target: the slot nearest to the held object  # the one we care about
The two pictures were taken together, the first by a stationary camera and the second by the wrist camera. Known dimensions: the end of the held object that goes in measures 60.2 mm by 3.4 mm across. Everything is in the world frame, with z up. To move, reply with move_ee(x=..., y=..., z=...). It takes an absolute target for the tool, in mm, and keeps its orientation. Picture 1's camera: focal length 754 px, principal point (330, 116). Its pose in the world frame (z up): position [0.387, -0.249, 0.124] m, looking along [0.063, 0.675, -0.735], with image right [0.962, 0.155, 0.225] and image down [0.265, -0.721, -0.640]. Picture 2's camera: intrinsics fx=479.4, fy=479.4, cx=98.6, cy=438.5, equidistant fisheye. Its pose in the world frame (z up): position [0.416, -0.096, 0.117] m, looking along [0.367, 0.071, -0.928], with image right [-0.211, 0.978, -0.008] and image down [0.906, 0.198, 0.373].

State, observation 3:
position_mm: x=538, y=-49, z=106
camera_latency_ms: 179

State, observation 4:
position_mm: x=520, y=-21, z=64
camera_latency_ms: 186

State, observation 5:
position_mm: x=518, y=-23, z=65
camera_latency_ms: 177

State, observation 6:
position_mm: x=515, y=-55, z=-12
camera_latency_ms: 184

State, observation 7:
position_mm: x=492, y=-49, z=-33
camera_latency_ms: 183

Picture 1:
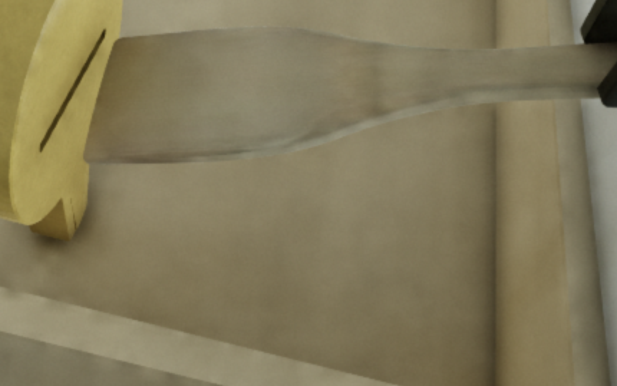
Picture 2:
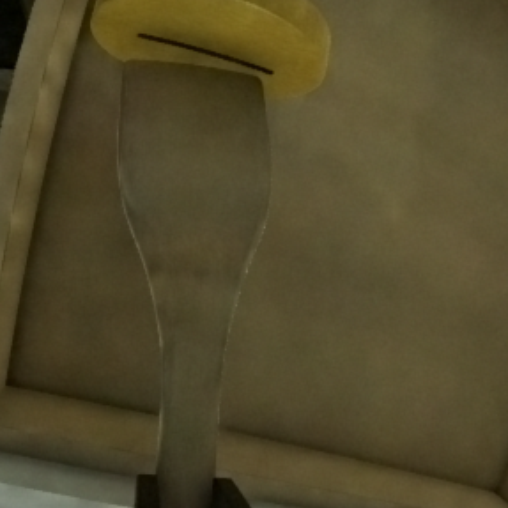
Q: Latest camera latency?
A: 183 ms
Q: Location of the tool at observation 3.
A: x=538, y=-49, z=106
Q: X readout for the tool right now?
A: 492 mm
